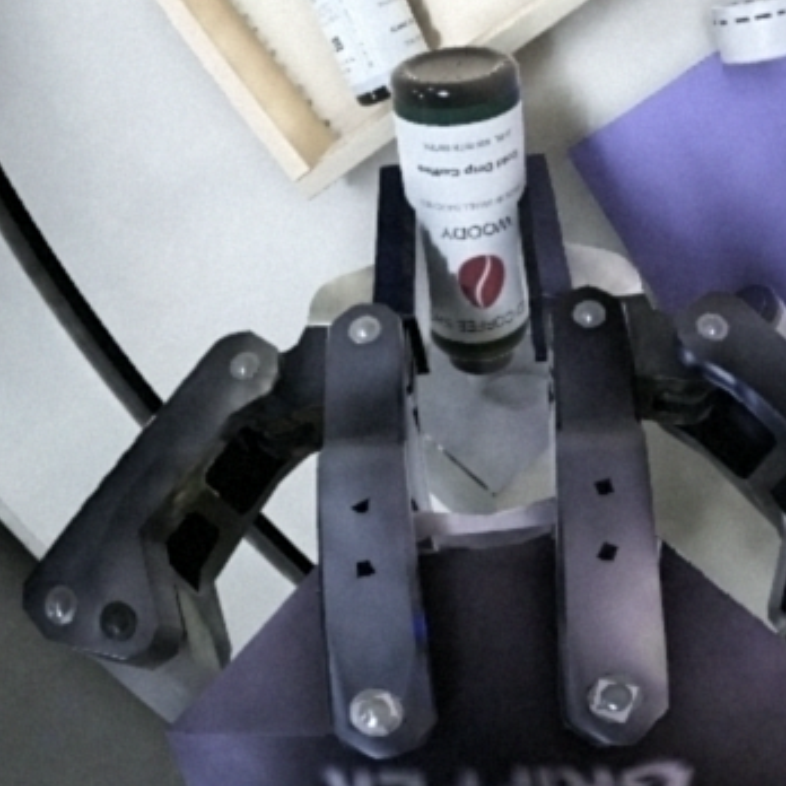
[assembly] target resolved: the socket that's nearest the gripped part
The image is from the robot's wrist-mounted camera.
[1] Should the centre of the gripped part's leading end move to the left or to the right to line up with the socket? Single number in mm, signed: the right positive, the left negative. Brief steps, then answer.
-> Leading end at x=481, y=350, socket at x=515, y=367
Gap along the axis ≈ 13.2 mm
Pushed straight in, it lands at x=485, y=385
Its miss has a component of 31.6 px to the left
Scale that way ≈ 4.01 px/mm
Offset = 31.6 / 4.01 = 7.9 mm
=> +7.9
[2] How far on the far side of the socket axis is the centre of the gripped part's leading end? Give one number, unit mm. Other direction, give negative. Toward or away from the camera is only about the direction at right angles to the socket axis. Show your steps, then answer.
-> Leading end at x=481, y=350, socket at x=515, y=367
Gap along the axis ≈ 13.2 mm
Pushed straight in, it lands at x=485, y=385
Its miss has a component of 15.0 px nearer to the camera
Scale that way ≈ 3.0 px/mm
Offset = 15.0 / 3.0 = 5.0 mm
=> -5.0
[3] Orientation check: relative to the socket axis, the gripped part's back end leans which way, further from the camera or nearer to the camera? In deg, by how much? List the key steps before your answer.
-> If it were straight, the gripped part would be seen about 43° from end-on
It's seen about 46° from end-on
Its back end leans 46 - 43 = 3° further from the camera, so its leading end points nearer to the camera
=> Further, 3°
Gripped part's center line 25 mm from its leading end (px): x=473, y=266
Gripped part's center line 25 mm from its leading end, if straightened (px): x=471, y=270
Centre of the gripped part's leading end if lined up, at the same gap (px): x=513, y=332
